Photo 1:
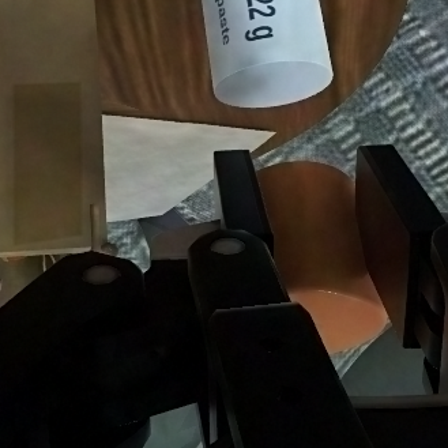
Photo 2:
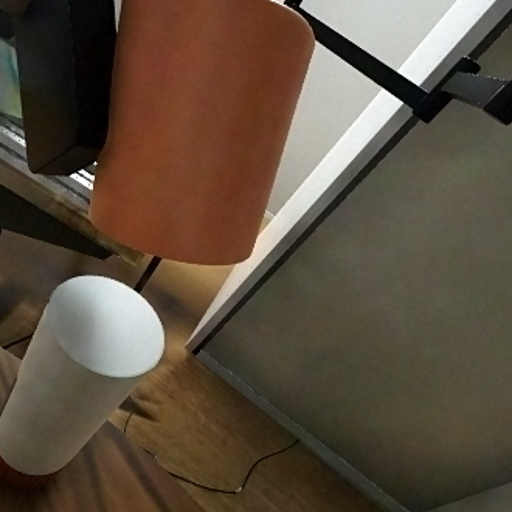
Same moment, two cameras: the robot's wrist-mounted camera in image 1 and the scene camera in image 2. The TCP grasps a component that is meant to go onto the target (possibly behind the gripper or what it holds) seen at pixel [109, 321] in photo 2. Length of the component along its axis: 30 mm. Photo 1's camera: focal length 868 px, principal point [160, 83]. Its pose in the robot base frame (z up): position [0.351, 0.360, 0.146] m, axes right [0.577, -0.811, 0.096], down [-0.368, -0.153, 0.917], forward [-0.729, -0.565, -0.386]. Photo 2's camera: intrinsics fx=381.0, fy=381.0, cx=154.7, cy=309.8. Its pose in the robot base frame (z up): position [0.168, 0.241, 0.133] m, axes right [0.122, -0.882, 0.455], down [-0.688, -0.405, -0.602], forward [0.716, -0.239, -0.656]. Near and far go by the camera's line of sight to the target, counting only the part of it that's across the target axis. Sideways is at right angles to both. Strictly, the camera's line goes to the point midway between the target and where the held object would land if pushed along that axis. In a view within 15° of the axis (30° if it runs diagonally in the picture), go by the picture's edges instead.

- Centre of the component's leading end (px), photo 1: [291, 201]
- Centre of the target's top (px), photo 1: [273, 86]
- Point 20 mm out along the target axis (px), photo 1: [286, 171]
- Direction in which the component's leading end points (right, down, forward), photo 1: [-0.03, -0.71, 0.71]
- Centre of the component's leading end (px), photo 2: [170, 231]
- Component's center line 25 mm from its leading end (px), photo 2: [214, 57]
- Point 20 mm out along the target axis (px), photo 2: [151, 257]
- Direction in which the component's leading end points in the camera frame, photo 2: [-0.22, 0.85, 0.47]
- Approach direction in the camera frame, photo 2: [-0.45, 0.60, 0.66]
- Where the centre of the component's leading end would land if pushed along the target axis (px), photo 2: [110, 323]
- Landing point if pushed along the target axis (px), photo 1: [273, 86]

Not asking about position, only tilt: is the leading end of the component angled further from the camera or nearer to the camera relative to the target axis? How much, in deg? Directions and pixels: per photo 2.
Nearer, 13°

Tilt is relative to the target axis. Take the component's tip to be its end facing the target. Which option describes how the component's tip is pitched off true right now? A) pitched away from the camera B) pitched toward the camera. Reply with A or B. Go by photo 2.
B

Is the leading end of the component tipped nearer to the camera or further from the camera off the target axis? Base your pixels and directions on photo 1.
Further
